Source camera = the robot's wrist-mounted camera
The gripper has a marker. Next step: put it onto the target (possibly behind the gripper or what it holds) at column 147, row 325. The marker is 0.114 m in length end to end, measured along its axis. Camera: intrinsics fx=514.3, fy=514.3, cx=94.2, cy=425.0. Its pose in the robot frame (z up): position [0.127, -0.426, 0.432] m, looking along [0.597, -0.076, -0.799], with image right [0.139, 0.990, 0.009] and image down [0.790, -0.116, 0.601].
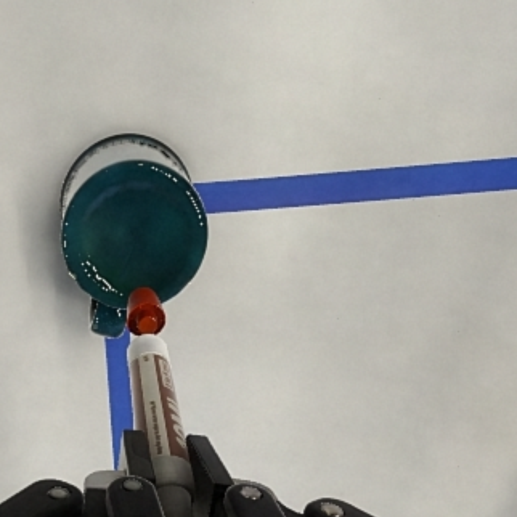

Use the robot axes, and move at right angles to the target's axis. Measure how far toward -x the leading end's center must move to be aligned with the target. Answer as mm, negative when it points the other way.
4.3
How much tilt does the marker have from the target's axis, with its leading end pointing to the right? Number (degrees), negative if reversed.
1
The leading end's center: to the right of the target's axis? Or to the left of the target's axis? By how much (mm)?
2.5 mm left
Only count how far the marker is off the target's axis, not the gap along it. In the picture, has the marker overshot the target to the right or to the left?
It has overshot to the left.
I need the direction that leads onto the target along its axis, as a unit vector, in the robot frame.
[0.00, 0.00, -1.00]
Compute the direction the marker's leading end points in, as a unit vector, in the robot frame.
[0.00, 0.02, -1.00]
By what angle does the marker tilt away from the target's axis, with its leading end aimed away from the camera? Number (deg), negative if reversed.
0
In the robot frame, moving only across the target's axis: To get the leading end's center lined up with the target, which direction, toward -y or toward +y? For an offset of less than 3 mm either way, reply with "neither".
neither
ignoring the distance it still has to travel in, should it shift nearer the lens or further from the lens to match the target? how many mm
nearer the lens, 4.0 mm
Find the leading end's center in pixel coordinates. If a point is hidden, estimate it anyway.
(147, 351)
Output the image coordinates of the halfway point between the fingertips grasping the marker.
(160, 459)
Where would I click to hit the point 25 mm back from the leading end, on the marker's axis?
(151, 381)
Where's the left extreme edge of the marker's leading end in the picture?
(127, 355)
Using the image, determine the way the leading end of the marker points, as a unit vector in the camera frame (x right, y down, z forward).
[0.01, -0.60, 0.80]
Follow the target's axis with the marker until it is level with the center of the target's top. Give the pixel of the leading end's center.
(143, 334)
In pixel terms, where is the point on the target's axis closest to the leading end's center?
(151, 342)
